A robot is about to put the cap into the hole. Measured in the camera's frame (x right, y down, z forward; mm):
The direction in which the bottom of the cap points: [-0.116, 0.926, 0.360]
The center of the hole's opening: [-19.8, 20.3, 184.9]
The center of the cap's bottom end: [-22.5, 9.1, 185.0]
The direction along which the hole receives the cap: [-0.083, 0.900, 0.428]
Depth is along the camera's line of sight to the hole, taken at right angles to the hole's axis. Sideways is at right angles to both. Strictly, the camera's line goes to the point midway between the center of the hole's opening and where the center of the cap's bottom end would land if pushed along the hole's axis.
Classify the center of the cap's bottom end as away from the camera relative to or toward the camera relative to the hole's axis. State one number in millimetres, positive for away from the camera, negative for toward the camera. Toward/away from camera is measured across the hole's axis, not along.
5
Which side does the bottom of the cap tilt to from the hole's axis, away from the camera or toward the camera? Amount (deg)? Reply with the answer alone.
toward, 4°
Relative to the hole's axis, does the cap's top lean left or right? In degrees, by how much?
right, 2°
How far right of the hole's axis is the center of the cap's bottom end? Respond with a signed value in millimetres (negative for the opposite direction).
-3
